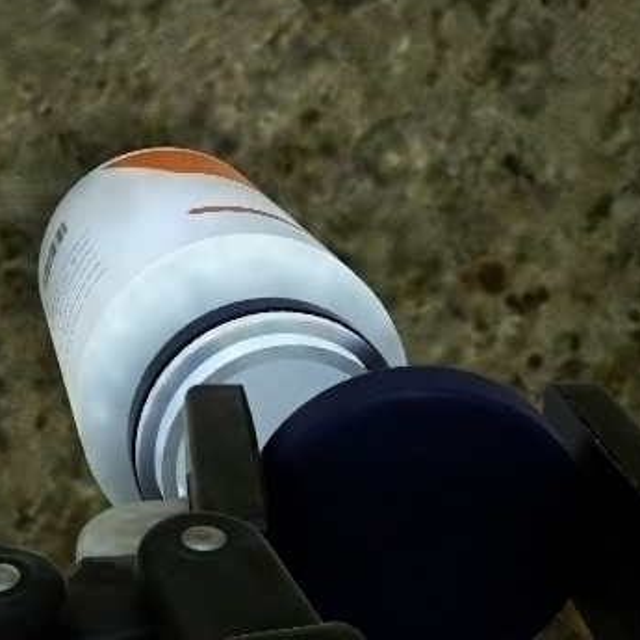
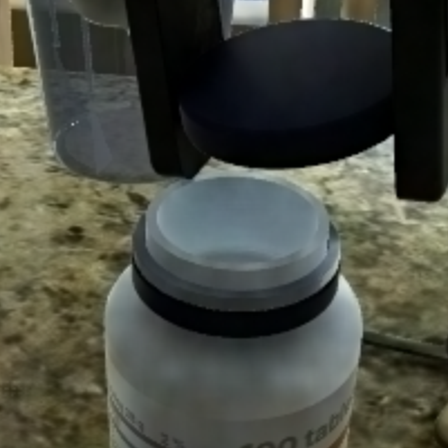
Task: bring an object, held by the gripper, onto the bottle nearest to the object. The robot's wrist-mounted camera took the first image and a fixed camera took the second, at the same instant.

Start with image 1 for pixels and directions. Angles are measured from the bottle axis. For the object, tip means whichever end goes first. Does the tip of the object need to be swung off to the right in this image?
No.
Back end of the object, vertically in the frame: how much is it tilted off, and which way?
8°, down
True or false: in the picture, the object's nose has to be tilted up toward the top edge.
False
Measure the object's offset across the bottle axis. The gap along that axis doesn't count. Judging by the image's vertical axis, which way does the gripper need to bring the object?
Down
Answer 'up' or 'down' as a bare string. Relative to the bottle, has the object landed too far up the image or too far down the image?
up
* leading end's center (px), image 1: [407, 513]
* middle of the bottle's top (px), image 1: [284, 464]
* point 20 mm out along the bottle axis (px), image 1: [328, 532]
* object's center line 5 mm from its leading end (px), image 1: [416, 539]
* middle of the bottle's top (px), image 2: [237, 216]
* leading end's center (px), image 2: [298, 104]
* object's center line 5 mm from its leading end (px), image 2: [294, 77]
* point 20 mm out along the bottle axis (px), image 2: [241, 115]
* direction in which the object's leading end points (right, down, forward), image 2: [0.18, 0.78, 0.60]
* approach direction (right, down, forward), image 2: [-0.02, 0.83, 0.56]
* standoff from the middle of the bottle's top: 23 mm
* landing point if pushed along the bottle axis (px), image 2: [288, 220]
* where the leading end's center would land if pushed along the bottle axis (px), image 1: [349, 438]
